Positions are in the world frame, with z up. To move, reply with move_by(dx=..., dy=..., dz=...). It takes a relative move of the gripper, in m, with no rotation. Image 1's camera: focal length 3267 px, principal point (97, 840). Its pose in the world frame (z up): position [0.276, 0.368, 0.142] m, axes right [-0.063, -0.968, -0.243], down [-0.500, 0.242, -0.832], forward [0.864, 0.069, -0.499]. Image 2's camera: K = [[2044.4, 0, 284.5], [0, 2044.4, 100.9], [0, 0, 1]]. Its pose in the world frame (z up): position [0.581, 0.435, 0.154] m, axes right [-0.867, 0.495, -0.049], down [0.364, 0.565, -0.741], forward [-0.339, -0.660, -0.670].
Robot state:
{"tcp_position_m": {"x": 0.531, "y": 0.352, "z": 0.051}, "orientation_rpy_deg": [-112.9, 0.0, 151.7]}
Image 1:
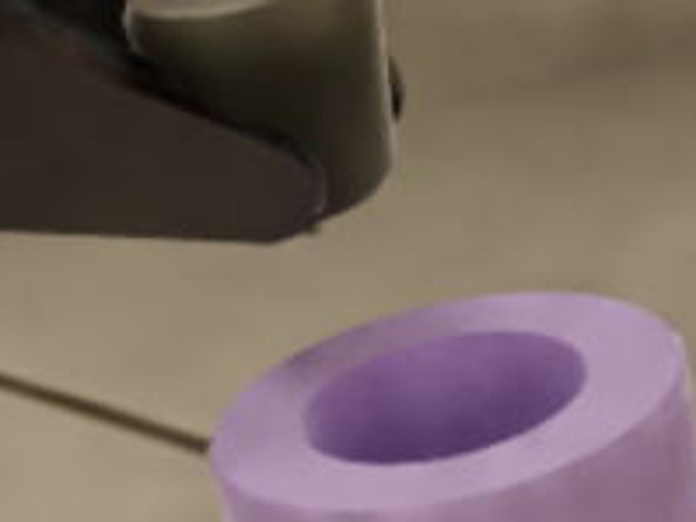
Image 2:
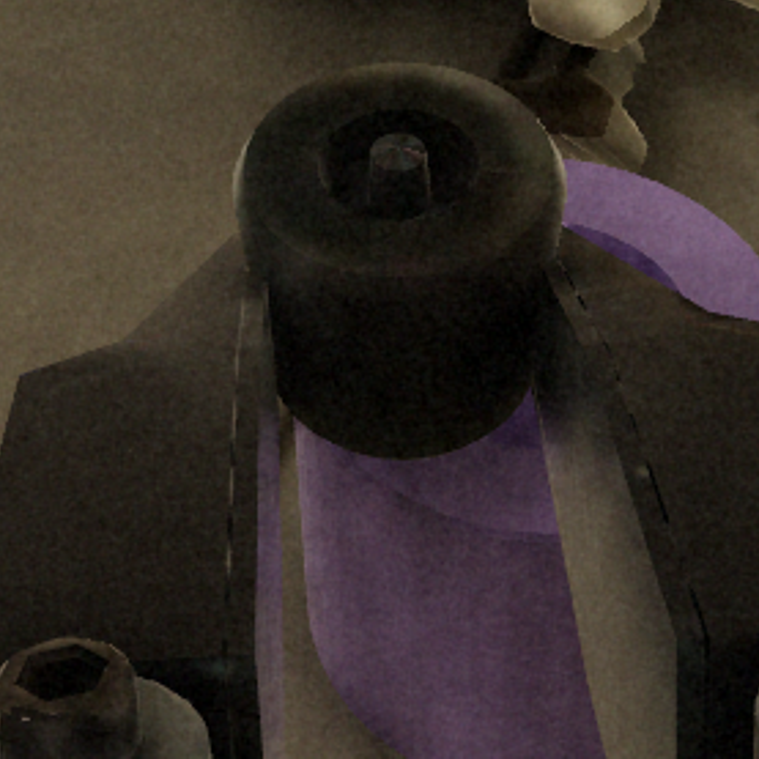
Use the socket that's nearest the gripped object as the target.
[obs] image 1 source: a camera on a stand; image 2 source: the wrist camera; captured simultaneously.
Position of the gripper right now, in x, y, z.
{"x": 0.531, "y": 0.352, "z": 0.051}

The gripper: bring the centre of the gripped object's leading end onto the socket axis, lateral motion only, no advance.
move_by(dx=-0.017, dy=-0.007, dz=0.000)
